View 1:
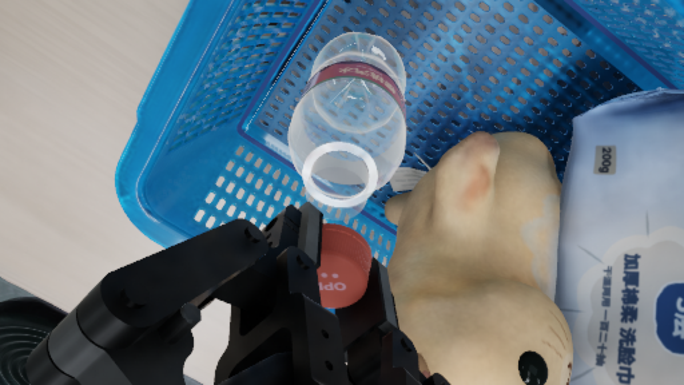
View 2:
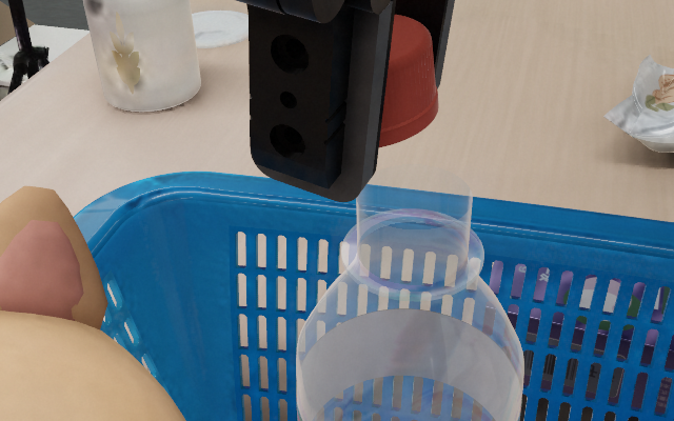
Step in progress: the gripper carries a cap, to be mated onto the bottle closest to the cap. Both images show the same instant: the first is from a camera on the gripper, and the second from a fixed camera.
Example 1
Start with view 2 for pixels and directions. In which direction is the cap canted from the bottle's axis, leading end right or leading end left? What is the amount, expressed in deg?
6 degrees right
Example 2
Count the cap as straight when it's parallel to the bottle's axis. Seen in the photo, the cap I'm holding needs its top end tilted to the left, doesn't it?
No
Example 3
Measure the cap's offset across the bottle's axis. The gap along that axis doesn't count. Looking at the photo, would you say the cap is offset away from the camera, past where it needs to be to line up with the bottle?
No
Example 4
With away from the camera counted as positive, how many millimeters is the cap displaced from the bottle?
-5.7 mm
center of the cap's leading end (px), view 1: (333, 253)
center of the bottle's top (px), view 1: (339, 176)
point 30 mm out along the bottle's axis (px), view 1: (332, 215)
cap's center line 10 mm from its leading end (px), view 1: (329, 272)
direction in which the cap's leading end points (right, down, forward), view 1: [0.14, -0.58, 0.80]
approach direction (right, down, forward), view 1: [0.09, -0.50, 0.86]
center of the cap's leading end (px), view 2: (363, 112)
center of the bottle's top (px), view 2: (412, 248)
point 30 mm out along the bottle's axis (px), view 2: (416, 133)
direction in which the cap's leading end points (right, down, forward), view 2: [0.13, 0.82, 0.56]
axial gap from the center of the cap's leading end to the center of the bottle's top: 37.8 mm
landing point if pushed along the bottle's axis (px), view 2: (364, 264)
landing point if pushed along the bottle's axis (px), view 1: (342, 201)
